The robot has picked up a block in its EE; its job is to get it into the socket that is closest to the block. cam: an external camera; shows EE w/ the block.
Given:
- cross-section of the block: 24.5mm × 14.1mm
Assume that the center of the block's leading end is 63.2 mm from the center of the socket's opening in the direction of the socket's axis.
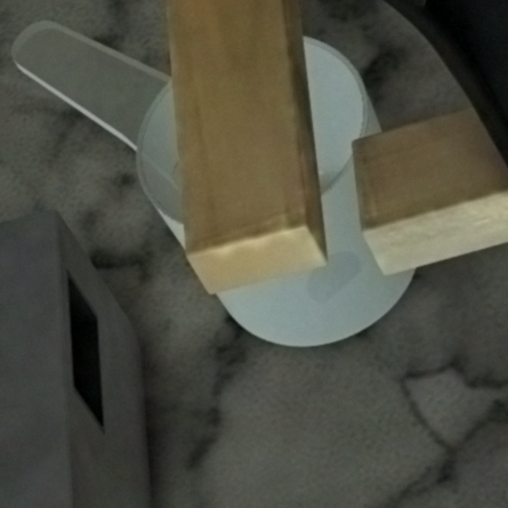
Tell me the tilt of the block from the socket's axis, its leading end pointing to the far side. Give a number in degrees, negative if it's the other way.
0.8
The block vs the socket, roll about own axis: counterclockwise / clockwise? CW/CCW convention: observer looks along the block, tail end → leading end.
Clockwise
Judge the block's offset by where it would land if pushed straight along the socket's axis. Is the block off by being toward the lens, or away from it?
Toward the lens, 6 mm.
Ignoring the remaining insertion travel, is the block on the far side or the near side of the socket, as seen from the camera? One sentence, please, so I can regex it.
It is on the near side.
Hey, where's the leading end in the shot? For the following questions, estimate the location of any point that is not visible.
(366, 208)
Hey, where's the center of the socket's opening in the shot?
(85, 351)
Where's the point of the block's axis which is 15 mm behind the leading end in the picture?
(441, 187)
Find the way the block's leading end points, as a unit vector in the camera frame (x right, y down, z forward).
[-0.92, 0.27, 0.26]
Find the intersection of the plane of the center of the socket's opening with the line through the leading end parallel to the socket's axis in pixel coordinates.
(60, 287)
